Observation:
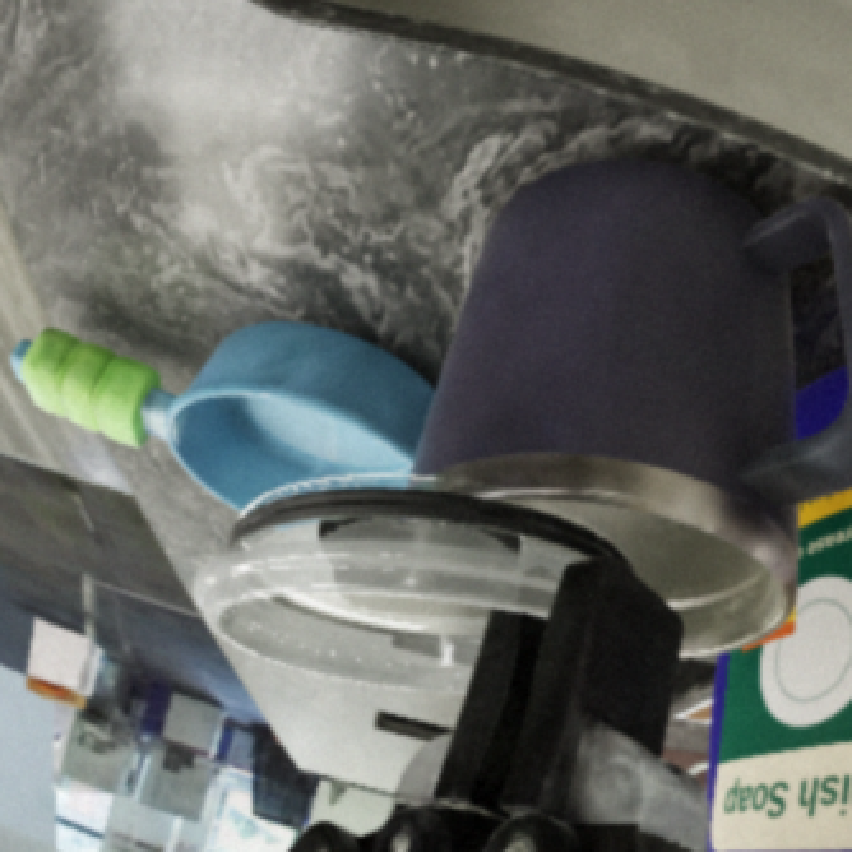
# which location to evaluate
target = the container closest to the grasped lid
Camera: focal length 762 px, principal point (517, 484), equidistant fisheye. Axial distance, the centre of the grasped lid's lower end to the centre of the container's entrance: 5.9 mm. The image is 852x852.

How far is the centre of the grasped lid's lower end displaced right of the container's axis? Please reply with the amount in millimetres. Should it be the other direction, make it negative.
-34
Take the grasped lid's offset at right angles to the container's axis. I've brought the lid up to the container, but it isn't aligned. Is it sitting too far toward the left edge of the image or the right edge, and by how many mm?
The left edge, 34 mm
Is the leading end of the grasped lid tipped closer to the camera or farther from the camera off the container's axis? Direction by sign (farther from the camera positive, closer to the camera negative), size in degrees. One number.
-4
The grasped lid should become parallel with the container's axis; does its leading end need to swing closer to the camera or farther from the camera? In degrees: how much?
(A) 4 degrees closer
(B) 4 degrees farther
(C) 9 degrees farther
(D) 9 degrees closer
B
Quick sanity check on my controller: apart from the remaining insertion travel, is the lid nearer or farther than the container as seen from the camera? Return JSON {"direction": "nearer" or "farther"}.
{"direction": "nearer"}
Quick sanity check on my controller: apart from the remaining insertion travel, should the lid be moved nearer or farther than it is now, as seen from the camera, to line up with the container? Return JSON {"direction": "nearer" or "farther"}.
{"direction": "farther"}
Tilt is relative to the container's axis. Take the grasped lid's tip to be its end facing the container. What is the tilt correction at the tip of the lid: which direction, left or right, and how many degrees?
Right, 8°
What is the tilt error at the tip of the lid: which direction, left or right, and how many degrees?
Left, 8°
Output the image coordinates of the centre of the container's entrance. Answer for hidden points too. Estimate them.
(590, 595)
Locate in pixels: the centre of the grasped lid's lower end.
(431, 561)
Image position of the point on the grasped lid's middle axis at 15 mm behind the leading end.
(424, 634)
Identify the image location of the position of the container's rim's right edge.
(768, 628)
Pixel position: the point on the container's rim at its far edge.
(564, 649)
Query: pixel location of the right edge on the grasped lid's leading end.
(627, 574)
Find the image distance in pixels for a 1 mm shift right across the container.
4.5
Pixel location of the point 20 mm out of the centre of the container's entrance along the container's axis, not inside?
(576, 682)
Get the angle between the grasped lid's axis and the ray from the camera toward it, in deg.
71 degrees
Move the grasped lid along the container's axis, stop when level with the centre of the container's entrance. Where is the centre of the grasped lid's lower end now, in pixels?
(438, 534)
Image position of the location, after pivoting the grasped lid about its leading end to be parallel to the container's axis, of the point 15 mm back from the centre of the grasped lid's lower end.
(413, 631)
